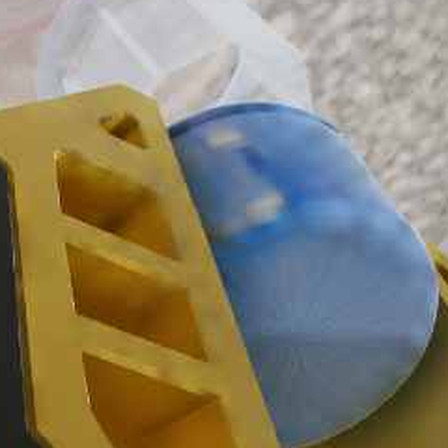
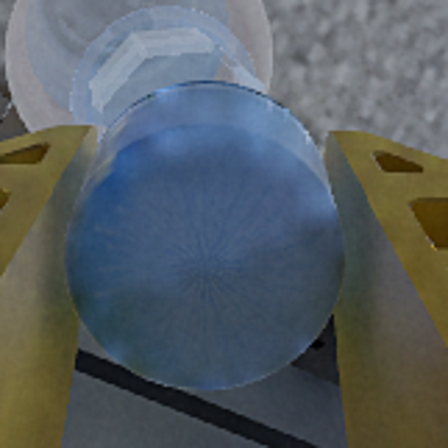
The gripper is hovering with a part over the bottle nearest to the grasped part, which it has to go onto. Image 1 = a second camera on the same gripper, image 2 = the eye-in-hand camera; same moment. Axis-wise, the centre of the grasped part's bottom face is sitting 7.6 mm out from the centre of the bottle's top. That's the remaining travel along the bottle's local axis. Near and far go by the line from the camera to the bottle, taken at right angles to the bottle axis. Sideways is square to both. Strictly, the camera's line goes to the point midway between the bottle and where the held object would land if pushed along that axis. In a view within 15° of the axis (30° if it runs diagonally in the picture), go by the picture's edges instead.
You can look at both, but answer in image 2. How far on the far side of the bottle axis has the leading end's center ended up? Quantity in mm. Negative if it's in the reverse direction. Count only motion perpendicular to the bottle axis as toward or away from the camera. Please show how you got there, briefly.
Image 2: leading end at (207, 195), bottle at (184, 130)
Image 1: leading end at (230, 225), bottle at (218, 135)
Let g be the gap along the axis, d the offset away from image 2's camera, and s the offset to the right in image 2
s ≈ -1.5 mm
In image 2 it looks 9.0 mm out along the axis: 0.32 g + 0.95 d + 0.02 s = 9.0
In image 1 it looks 8.4 mm out along the axis: 0.71 g + 0.52 d + 0.47 s = 8.4
Solving: g = 7.8 mm, d = 6.9 mm
Answer: 6.9

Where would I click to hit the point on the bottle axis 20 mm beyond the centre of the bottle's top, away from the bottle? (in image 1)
(315, 243)

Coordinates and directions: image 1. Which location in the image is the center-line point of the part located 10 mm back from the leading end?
(261, 281)

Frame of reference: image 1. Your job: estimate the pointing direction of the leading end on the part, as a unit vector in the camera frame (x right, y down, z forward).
[-0.19, -0.41, 0.89]

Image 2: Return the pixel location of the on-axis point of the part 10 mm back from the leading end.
(206, 229)

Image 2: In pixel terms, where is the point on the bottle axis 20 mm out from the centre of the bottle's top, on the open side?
(212, 179)

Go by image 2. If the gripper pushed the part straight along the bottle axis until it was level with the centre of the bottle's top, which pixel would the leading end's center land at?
(197, 175)

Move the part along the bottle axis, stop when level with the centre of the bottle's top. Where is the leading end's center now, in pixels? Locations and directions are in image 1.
(199, 186)
